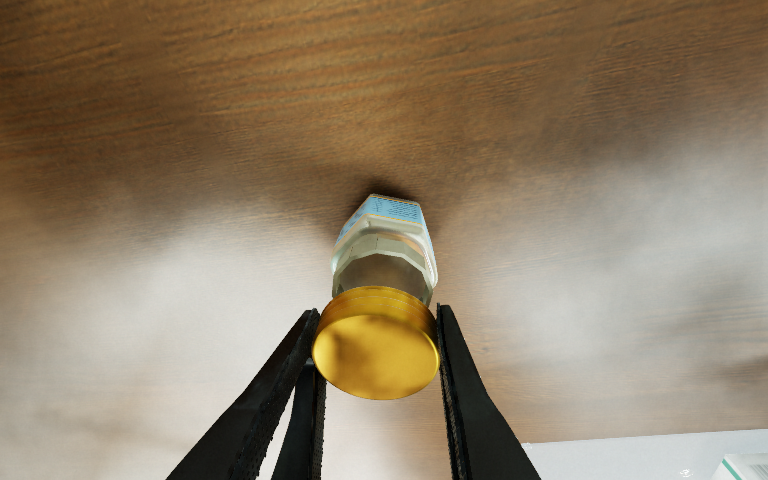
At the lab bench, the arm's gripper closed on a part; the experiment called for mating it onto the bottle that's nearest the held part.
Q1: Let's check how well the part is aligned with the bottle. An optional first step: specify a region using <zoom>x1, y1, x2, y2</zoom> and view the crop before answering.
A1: <zoom>290, 220, 490, 420</zoom>
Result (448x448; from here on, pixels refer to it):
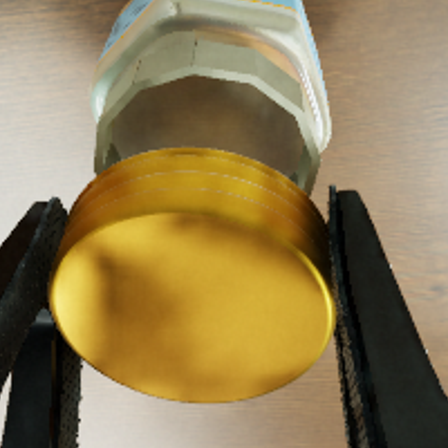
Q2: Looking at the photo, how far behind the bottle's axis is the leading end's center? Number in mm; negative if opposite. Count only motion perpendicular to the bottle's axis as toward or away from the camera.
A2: 11.6
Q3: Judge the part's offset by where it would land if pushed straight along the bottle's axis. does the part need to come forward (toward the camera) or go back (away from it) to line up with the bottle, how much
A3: forward, 11.6 mm
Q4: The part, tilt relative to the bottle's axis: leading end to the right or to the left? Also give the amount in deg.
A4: right, 1.4°
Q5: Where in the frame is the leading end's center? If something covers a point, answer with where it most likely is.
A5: x=197, y=253
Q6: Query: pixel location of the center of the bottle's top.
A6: x=205, y=165
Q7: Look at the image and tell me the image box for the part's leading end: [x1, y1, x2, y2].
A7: [66, 145, 333, 343]
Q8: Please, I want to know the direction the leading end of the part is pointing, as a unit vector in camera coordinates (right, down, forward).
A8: [0.08, -0.46, 0.88]
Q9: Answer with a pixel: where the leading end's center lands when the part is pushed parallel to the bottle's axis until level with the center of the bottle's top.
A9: x=200, y=222
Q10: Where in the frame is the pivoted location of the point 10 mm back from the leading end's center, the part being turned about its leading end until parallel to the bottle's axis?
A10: x=192, y=308
